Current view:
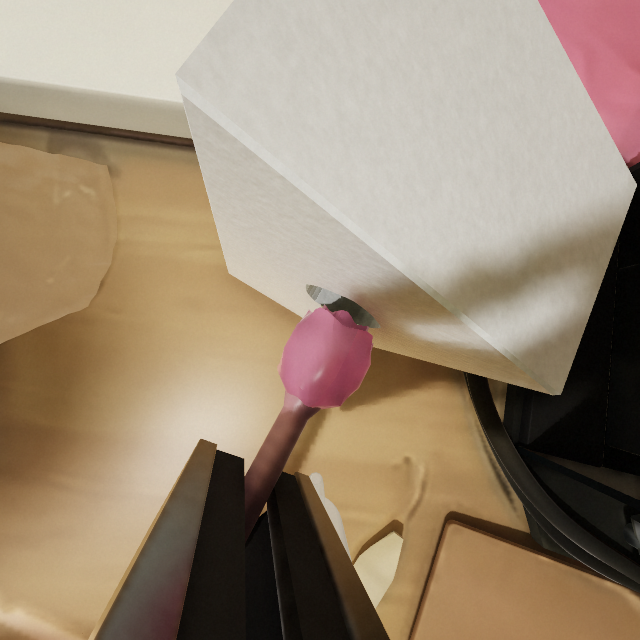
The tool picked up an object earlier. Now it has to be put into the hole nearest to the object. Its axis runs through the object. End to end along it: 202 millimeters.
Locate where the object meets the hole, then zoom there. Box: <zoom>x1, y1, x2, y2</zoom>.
<zoom>220, 240, 530, 550</zoom>
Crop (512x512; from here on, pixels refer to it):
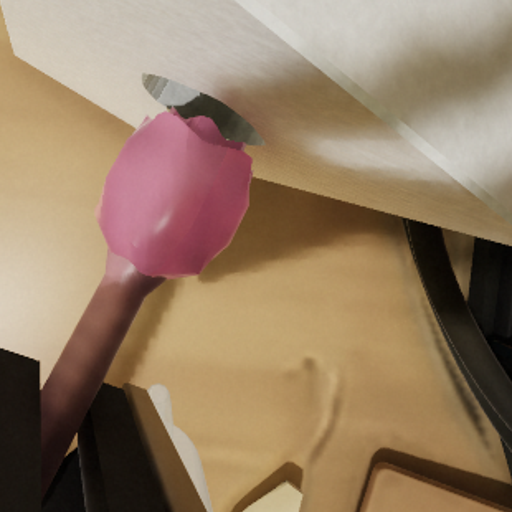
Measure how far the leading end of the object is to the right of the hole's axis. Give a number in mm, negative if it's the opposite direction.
+2.2
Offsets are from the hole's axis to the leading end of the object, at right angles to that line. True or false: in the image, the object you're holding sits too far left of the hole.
False
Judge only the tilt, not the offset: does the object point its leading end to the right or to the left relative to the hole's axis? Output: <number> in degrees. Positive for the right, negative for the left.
0
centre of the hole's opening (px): (199,112)
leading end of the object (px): (208,127)
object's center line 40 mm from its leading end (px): (76,377)
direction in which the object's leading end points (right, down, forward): [0.47, -0.87, 0.13]
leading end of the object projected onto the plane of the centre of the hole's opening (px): (212,119)
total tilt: 1°
